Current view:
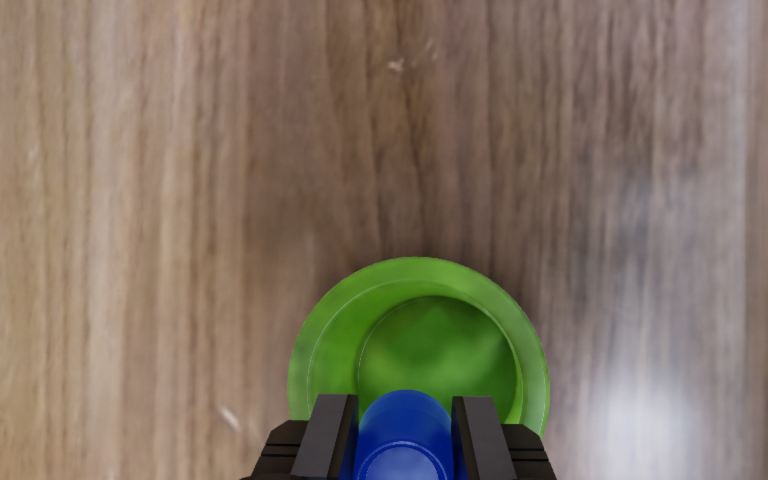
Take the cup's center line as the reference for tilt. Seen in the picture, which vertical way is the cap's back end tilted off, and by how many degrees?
Down, 8°

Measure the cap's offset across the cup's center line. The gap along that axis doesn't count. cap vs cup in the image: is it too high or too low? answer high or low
low

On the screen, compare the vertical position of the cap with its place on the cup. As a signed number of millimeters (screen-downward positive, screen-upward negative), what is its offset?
+9 mm

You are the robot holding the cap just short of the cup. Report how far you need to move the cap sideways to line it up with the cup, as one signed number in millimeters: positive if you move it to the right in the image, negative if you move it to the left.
+1 mm

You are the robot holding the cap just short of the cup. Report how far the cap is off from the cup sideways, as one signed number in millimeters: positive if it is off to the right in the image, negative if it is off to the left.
-1 mm

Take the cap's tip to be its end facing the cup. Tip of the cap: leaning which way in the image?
Left
